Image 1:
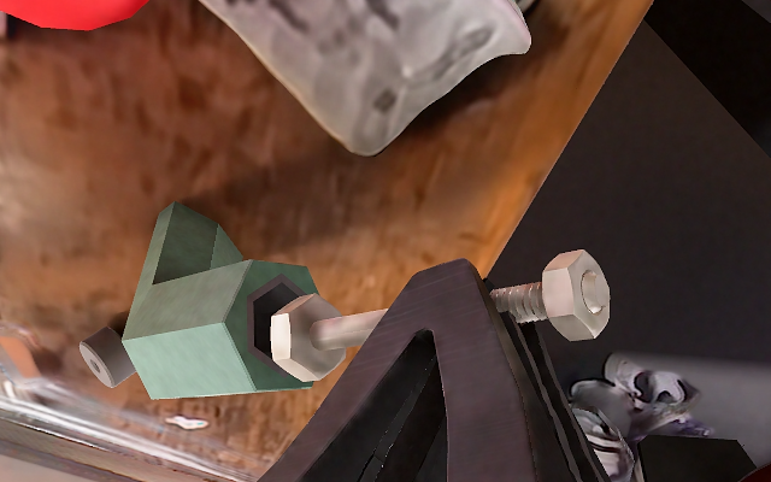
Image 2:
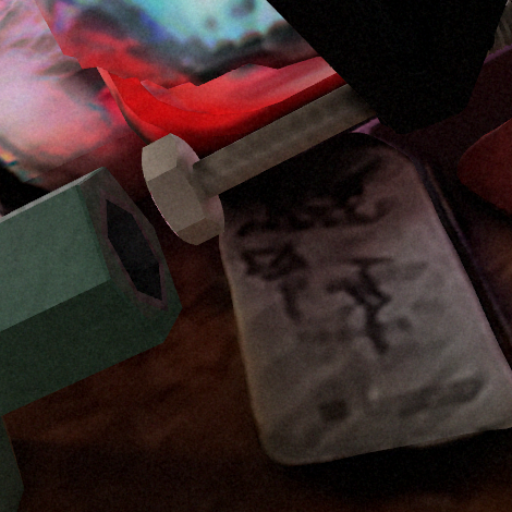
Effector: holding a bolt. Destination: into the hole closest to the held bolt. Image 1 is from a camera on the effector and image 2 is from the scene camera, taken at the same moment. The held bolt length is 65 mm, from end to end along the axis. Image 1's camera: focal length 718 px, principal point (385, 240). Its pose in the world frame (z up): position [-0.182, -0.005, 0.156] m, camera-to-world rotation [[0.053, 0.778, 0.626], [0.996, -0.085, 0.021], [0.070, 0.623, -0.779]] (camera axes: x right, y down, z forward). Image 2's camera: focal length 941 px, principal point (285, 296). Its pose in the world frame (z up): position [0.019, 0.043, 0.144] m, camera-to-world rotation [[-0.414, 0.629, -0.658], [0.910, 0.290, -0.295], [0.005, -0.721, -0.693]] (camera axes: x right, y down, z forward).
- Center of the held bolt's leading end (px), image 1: (298, 339)
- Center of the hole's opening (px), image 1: (283, 324)
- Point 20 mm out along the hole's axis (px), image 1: (350, 313)
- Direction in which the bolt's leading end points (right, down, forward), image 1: [-0.74, 0.19, 0.65]
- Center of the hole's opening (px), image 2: (134, 250)
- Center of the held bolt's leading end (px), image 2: (165, 199)
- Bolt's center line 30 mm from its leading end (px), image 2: (341, 109)
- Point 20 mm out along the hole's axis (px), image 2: (246, 197)
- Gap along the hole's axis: 8.9 mm
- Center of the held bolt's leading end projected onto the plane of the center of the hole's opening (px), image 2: (116, 223)
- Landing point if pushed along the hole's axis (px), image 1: (270, 343)
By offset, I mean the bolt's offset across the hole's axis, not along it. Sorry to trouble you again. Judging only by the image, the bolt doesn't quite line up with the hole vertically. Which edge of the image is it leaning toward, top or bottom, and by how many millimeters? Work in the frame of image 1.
Bottom, 3.4 mm
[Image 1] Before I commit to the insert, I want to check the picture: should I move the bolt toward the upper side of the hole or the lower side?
Move it toward the upper side in the picture.
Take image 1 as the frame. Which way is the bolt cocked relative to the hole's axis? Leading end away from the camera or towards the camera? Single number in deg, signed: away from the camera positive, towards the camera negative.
1
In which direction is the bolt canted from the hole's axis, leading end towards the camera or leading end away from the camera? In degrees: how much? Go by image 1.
Away, 1°
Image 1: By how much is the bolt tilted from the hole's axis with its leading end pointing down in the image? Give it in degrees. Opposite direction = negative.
1
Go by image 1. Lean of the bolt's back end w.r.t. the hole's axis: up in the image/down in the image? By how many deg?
Up, 1°
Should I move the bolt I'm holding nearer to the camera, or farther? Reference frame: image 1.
I should move it farther.
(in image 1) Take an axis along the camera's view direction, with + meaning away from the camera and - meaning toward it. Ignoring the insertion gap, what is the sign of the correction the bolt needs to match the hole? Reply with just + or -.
+
